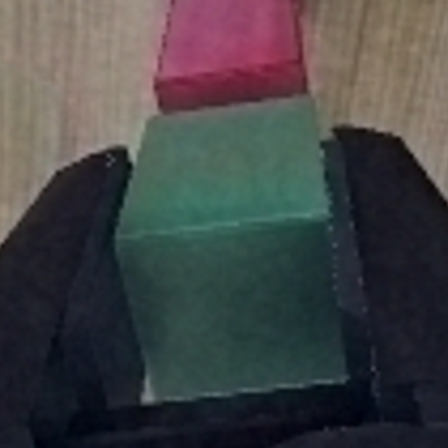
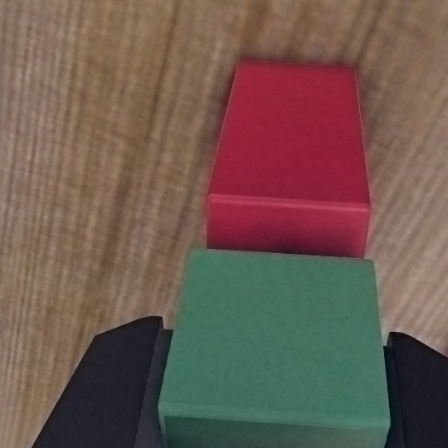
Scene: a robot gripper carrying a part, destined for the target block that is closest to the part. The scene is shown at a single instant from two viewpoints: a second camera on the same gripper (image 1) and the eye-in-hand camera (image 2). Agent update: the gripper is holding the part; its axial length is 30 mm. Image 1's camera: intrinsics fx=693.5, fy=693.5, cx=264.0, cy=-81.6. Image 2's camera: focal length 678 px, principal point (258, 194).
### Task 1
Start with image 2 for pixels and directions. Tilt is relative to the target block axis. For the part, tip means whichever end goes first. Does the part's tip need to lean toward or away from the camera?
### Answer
It needs to lean away from the camera.
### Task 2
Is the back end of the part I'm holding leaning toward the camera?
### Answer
No.
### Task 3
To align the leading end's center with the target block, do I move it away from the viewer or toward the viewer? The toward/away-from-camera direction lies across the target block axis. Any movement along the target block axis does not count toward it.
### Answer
Toward
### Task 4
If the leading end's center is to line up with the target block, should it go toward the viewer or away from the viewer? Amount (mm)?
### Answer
0.9 mm toward
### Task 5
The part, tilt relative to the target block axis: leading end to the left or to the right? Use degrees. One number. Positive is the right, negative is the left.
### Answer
0
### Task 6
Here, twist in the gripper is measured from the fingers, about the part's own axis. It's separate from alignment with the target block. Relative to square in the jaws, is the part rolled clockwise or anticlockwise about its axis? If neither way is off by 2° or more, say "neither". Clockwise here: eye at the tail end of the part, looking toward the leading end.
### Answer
neither
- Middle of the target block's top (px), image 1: (240, 137)
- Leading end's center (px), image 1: (242, 174)
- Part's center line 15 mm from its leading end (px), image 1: (240, 236)
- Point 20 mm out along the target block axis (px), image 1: (240, 217)
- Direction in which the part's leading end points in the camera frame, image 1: [-0.01, -0.29, 0.96]
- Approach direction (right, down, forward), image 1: [-0.03, -0.36, 0.93]
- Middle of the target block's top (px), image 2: (284, 266)
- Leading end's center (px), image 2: (278, 312)
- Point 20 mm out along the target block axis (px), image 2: (279, 347)
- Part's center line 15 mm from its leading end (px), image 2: (274, 386)
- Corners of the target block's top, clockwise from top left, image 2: (203, 196), (373, 206), (355, 329), (206, 319)
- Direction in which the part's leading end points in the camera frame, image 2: [0.06, -0.62, 0.78]
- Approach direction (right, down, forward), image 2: [0.07, -0.56, 0.83]
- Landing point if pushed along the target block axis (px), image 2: (280, 270)
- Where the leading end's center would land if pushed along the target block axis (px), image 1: (242, 133)
